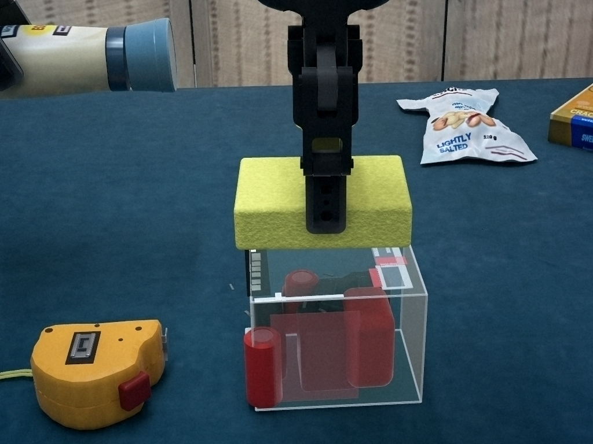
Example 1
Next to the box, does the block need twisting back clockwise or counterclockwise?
counterclockwise
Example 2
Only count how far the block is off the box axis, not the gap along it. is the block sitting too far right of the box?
no
